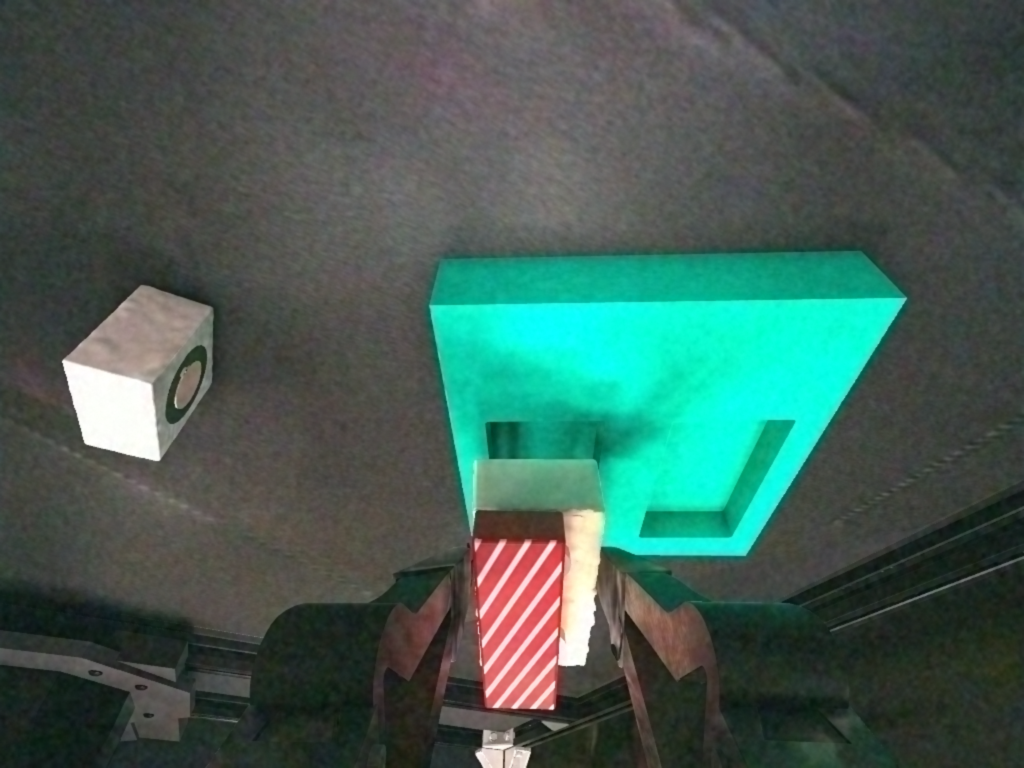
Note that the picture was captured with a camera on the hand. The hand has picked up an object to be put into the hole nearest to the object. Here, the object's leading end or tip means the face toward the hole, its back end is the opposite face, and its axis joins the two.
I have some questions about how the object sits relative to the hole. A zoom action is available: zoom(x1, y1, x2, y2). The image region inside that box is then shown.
zoom(370, 330, 730, 690)
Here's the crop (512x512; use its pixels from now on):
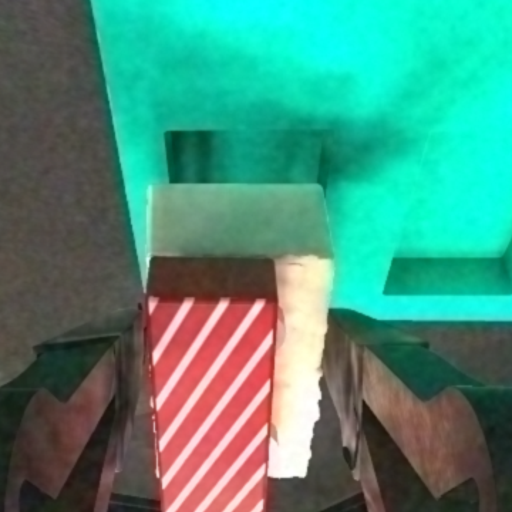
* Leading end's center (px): (232, 299)
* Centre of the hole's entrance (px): (247, 223)
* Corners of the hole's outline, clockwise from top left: (163, 130), (335, 129), (310, 295), (181, 294)
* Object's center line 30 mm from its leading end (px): (233, 421)
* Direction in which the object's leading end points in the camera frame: [0.03, -0.51, 0.86]
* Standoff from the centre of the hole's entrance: 22.9 mm
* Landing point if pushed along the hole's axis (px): (231, 216)
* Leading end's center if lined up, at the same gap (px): (249, 306)
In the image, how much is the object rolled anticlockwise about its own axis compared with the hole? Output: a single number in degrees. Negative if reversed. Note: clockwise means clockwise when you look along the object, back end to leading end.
-1.8
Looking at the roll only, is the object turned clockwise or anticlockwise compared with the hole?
Clockwise
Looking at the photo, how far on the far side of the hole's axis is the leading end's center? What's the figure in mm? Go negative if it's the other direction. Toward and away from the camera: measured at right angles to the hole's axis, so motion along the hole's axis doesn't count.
-3.3
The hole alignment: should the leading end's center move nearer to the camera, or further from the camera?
Further
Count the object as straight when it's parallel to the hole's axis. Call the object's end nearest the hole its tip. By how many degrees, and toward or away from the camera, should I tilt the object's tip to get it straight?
13.2 degrees, toward the camera.
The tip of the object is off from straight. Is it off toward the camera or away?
away
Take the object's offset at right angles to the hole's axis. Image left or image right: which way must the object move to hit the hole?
Image right
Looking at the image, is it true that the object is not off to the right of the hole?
Yes
